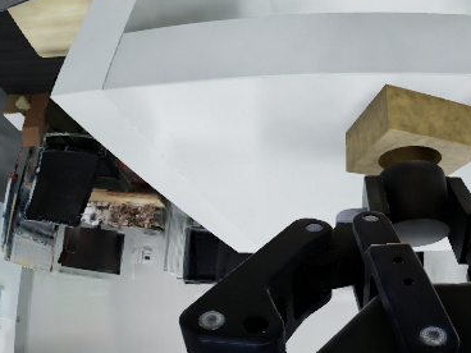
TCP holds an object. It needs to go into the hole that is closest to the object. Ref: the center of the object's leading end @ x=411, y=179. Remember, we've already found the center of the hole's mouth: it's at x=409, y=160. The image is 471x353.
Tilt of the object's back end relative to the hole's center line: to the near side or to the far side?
Near side

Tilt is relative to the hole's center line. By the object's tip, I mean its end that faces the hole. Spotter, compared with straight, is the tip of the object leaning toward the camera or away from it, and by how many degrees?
Away from the camera, 11°

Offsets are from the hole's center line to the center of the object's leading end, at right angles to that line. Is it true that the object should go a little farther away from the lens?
Yes

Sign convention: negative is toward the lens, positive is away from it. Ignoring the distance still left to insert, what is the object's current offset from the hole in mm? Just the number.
-14.1
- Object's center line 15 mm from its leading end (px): x=413, y=209
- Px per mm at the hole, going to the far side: 0.8
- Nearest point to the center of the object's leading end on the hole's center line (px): x=412, y=190
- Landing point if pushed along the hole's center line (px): x=408, y=147
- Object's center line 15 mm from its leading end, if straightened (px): x=413, y=212
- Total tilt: 11°
